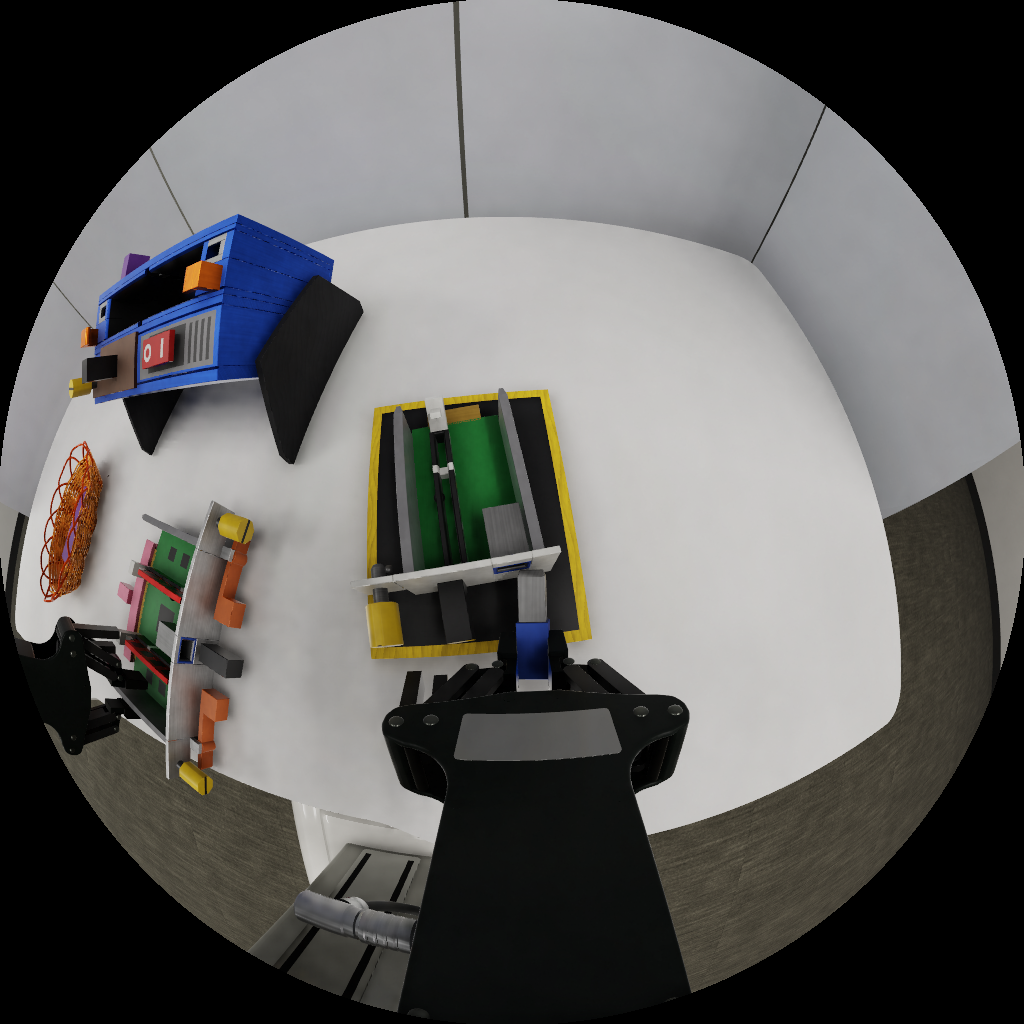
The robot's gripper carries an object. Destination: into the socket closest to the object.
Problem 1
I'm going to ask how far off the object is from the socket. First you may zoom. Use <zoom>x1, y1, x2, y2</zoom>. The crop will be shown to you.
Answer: <zoom>450, 540, 590, 680</zoom>
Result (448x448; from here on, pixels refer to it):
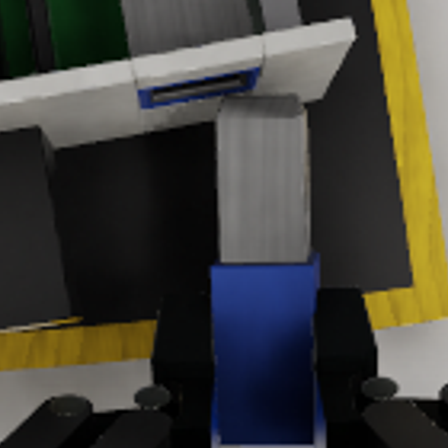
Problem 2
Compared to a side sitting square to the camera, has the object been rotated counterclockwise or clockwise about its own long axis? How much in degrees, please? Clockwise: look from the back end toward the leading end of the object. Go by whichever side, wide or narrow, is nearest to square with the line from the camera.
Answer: counterclockwise, 6°
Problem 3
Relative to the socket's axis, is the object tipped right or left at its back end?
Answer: left
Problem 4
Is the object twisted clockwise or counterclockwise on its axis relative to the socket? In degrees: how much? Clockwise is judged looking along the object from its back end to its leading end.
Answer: counterclockwise, 11°
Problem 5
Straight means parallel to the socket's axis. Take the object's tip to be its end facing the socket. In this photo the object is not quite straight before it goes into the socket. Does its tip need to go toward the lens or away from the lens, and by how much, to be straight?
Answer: Away from the lens, 12°
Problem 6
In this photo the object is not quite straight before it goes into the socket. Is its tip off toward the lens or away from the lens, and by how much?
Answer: Toward the lens, 12°
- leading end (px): (261, 95)
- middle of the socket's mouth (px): (198, 89)
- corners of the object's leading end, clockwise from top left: (218, 96), (226, 95), (302, 93), (299, 94)
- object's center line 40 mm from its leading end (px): (268, 374)
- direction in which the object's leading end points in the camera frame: [-0.03, -0.99, 0.15]
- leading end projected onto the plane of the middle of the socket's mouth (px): (257, 77)
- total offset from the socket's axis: 8.4 mm
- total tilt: 16°
